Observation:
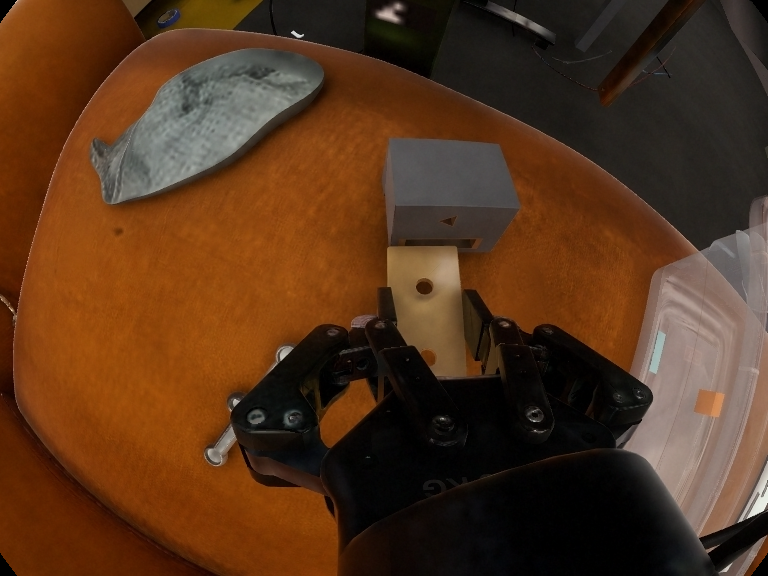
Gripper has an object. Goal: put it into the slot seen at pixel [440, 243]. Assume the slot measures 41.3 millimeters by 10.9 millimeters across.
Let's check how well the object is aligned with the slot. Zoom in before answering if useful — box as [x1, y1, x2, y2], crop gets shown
[320, 220, 530, 430]
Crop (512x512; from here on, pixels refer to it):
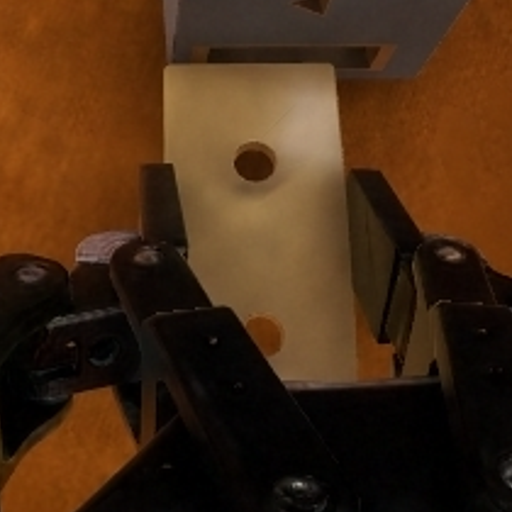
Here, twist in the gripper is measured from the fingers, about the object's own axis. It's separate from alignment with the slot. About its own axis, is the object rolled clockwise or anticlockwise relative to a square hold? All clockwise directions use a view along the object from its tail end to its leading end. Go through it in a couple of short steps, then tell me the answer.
Across its leading end, its midline runs from (164, 73) to (331, 71)
Square in the fingers, that would run from (164, 69) to (329, 75)
So it's rolled about 6° anticlockwise
Final answer: anticlockwise
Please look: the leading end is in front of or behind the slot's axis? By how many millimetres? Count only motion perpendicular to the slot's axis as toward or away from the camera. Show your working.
Leading end at (248, 72), slot at (293, 58)
Gap along the axis ≈ 1.6 mm
Pushed straight in, it lands at (247, 66)
Its miss has a component of 1.9 px away from the viewer
Scale that way ≈ 1.99 px/mm
Offset = 1.9 / 1.99 = 1.0 mm
Final answer: 1.0 mm behind
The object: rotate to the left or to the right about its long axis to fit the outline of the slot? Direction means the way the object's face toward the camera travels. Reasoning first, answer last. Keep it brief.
Across its leading end, its midline runs from (164, 73) to (331, 71)
Matched to the slot, that would run from (164, 69) to (329, 74)
So it's rolled about 5° to the left
Final answer: right
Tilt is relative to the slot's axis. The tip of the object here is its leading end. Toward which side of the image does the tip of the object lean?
Right
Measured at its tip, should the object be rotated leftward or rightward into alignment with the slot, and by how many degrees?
Leftward, 3°
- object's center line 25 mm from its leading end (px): (253, 171)
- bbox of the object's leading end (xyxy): [163, 62, 334, 82]
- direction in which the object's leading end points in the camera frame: [0.00, -0.94, 0.35]
